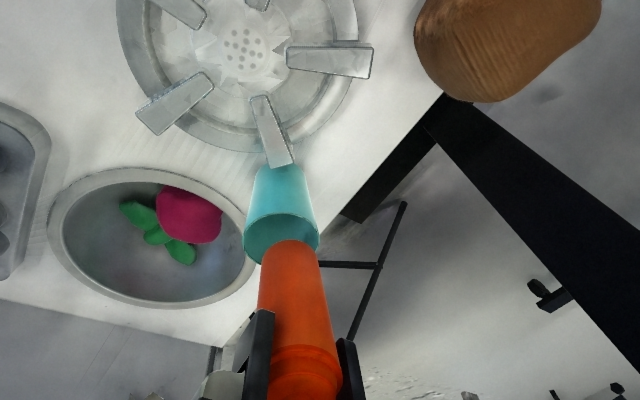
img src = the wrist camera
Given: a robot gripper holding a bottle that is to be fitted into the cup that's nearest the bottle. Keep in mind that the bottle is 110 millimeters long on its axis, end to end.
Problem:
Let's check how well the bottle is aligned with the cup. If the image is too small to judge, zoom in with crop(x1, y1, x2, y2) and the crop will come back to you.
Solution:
crop(170, 120, 450, 400)
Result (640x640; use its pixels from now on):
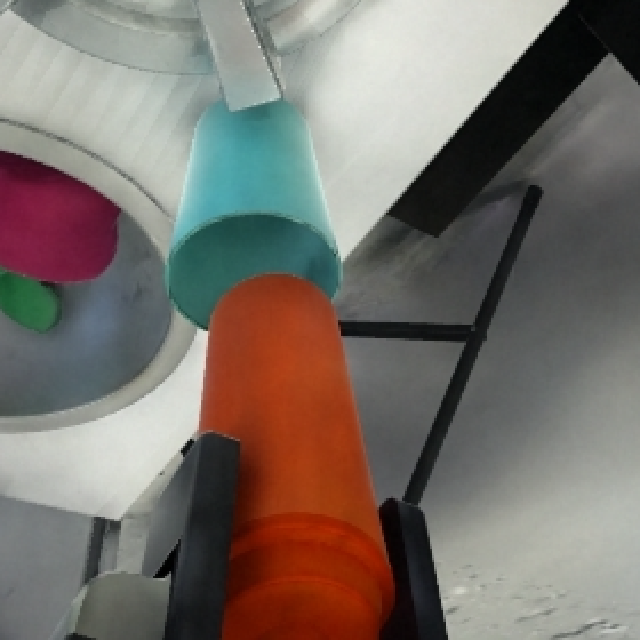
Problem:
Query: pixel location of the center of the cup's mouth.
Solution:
[254, 280]
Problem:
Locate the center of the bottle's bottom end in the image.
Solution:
[273, 328]
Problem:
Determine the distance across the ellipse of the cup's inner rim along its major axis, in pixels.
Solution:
169 px
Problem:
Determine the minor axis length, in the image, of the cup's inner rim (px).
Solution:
122 px
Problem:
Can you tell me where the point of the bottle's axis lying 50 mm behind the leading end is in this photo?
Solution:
[280, 459]
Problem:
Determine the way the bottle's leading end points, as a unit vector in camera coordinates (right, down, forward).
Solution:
[-0.11, -0.35, 0.93]
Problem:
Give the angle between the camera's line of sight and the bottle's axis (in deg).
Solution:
31°
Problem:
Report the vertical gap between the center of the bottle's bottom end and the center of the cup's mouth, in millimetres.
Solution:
9 mm
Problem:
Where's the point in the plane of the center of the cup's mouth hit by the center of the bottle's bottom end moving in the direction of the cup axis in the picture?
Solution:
[272, 302]
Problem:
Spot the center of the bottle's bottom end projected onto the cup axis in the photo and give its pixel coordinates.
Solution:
[255, 306]
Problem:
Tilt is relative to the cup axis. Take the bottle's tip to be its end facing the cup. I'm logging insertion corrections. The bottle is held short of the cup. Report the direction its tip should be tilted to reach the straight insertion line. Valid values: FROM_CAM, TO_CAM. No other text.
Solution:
TO_CAM
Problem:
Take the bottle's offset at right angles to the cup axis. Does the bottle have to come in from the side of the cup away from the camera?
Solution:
Yes
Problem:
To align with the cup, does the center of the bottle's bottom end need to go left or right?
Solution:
Left
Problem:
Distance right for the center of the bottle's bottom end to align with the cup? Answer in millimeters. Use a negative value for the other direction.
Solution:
-5
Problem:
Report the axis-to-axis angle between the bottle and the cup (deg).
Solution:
16°
